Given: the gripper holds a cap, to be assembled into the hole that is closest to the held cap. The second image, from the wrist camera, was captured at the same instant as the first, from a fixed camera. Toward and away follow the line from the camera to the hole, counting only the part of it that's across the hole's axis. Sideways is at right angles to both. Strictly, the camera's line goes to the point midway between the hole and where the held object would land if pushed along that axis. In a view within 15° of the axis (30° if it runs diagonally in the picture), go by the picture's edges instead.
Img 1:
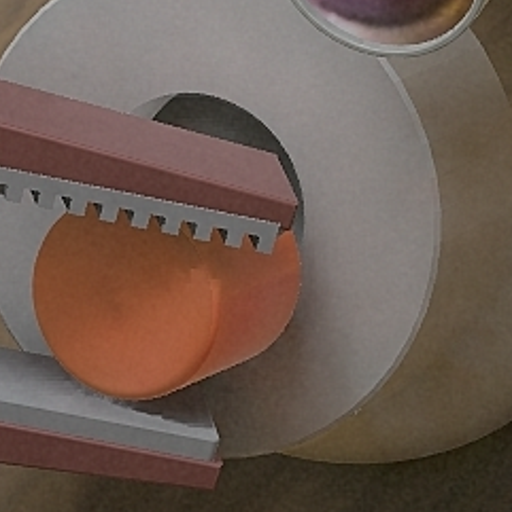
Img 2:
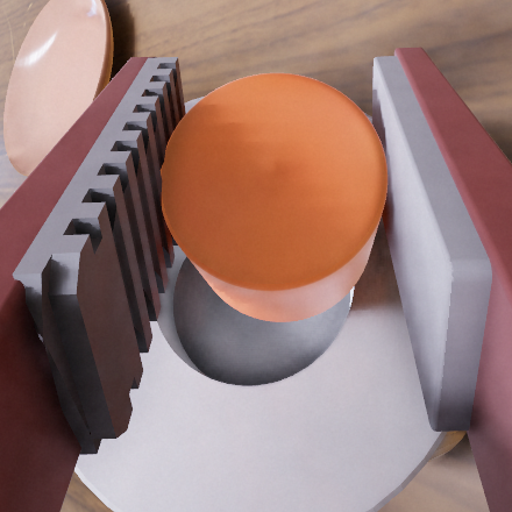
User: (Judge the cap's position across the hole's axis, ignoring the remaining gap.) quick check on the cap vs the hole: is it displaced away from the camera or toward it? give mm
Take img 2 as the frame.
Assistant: away from the camera, 3.9 mm
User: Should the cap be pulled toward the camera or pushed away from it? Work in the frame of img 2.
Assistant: pulled
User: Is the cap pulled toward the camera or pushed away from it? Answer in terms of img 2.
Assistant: pushed
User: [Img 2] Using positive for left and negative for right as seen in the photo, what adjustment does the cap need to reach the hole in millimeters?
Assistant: +6.3 mm
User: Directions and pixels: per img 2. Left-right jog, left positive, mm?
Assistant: 6.3 mm
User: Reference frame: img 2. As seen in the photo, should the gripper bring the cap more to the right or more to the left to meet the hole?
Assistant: It should bring it more to the left.
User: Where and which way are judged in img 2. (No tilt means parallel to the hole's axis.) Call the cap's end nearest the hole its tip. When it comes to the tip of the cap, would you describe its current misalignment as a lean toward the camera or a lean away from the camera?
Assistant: Away
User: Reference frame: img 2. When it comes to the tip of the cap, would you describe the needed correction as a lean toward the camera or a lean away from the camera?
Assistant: Toward
